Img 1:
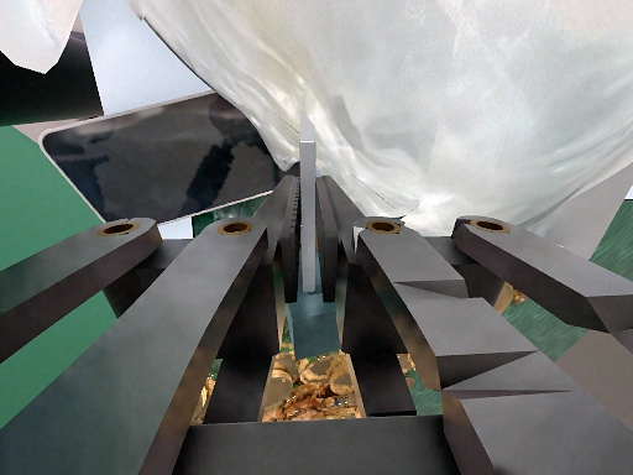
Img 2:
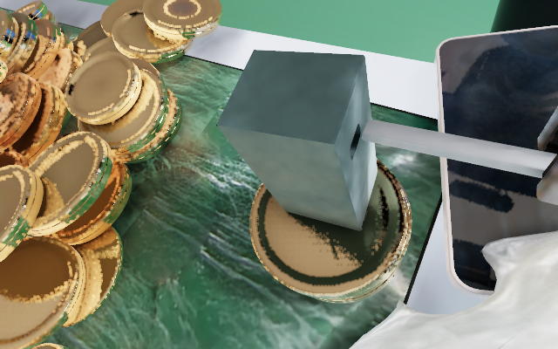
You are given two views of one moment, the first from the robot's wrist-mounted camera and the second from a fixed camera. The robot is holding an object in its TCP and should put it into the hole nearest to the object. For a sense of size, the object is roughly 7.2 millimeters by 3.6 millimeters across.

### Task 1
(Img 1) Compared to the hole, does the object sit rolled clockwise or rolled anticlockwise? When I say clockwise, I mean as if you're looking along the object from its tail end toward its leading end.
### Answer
clockwise
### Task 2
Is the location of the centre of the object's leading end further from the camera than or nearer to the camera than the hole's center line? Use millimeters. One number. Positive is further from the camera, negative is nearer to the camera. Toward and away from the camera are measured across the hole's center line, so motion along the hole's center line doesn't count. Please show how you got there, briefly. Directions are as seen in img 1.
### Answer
Img 1: leading end at (308, 290), hole at (315, 289)
Img 2: leading end at (364, 129), hole at (355, 141)
Let g be the gap along the axis, d the offset away from img 1's camera, and s the offset to the right in img 1
s ≈ -4.0 mm
In img 1 it looks -0.2 mm out along the axis: 0.72 g + 0.7 d + 0.01 s = -0.2
In img 2 it looks 2.0 mm out along the axis: 0.97 g + 0.16 d - 0.16 s = 2.0
Solving: g = 1.7 mm, d = -2.0 mm
=> -2.0
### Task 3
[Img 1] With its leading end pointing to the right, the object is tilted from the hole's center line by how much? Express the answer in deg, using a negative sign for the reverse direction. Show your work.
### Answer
Leading end at (308, 290)
50 mm back along its center line: (308, 212)
If it were straight, that would be at (307, 215)
The difference has a component of 0.7 px to the right
At about 2.02 px/mm, that's 0.7 / 2.02 = 0.3 mm
Its tail end leans asin(0.3 / 50) = 0° that way
=> 0
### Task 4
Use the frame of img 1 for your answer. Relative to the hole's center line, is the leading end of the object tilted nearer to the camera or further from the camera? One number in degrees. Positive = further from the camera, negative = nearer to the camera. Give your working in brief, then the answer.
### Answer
Leading end at (308, 290)
50 mm back along its center line: (308, 212)
If it were straight, that would be at (307, 215)
The difference has a component of 3.2 px further from the camera
At about 0.87 px/mm, that's 3.2 / 0.87 = 3.7 mm
Its tail end leans asin(3.7 / 50) = 4° that way, so its leading end points nearer to the camera
=> -4
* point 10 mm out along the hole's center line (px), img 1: (315, 277)
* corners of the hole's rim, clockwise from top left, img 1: (305, 287), (322, 284), (325, 292), (308, 295)
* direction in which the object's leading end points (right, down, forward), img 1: [-0.01, 0.89, 0.45]
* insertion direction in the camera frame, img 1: [-0.01, 0.85, 0.52]
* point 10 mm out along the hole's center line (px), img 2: (387, 147)
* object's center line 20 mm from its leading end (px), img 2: (431, 142)
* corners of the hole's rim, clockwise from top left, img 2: (358, 121), (361, 133), (351, 162), (349, 150)
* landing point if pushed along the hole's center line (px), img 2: (358, 128)
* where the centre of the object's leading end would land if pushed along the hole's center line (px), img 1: (308, 292)
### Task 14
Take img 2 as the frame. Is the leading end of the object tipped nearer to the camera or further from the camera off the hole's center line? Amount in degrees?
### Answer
3° nearer
